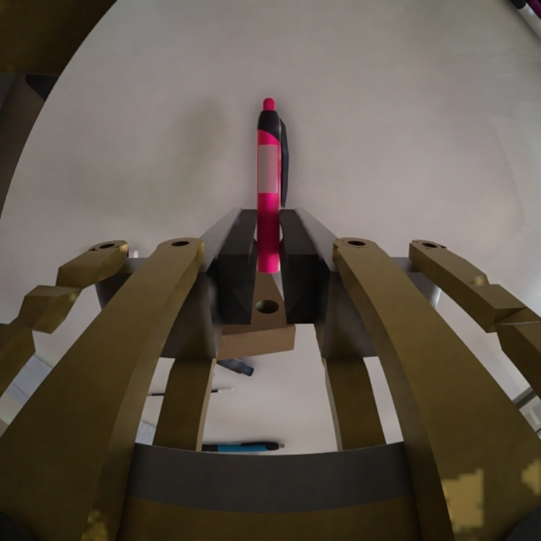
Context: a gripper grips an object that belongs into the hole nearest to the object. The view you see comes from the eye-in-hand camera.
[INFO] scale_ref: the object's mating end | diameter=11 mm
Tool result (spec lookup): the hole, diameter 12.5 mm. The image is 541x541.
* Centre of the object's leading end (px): [268, 270]
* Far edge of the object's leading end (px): [268, 267]
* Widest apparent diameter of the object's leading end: 22 px
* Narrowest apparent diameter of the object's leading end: 5 px
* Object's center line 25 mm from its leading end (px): [268, 218]
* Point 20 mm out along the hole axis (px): [267, 273]
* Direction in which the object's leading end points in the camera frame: [0.00, 0.97, 0.25]
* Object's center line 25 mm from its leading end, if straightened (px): [269, 221]
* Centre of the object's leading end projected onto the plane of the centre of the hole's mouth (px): [267, 306]

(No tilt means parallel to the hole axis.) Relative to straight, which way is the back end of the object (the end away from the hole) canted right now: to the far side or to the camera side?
Far side

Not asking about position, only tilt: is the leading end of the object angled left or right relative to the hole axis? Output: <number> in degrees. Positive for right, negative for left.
1

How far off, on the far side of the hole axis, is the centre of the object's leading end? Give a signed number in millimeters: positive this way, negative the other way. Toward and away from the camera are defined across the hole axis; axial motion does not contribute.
-0.3
